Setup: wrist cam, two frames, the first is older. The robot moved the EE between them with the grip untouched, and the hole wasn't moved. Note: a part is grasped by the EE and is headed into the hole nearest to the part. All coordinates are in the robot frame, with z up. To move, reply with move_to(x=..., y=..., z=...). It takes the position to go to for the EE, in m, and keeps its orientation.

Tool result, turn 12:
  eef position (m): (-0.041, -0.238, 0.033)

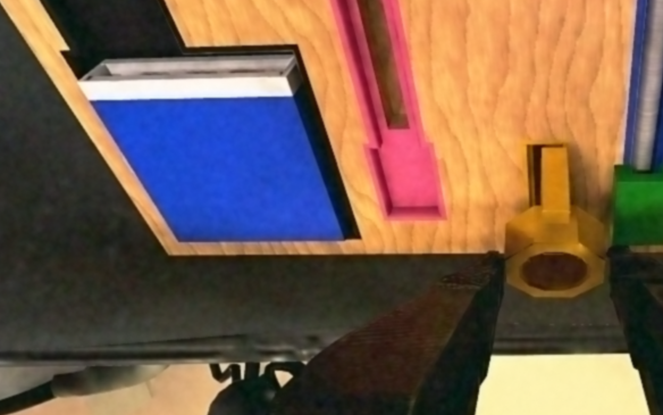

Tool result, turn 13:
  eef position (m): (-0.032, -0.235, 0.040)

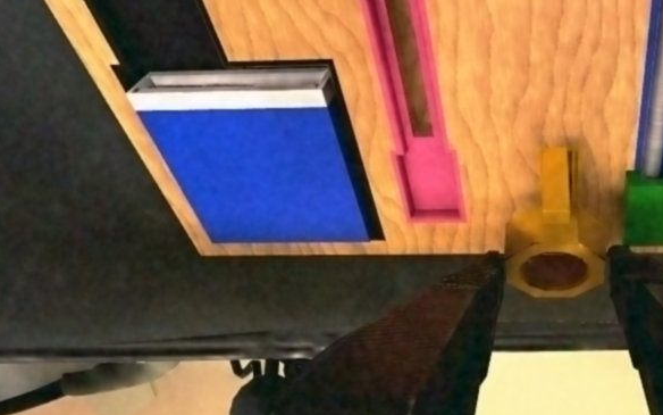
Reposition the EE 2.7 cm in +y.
move_to(x=-0.032, y=-0.208, z=0.040)
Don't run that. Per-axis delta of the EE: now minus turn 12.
(0.009, 0.003, 0.007)
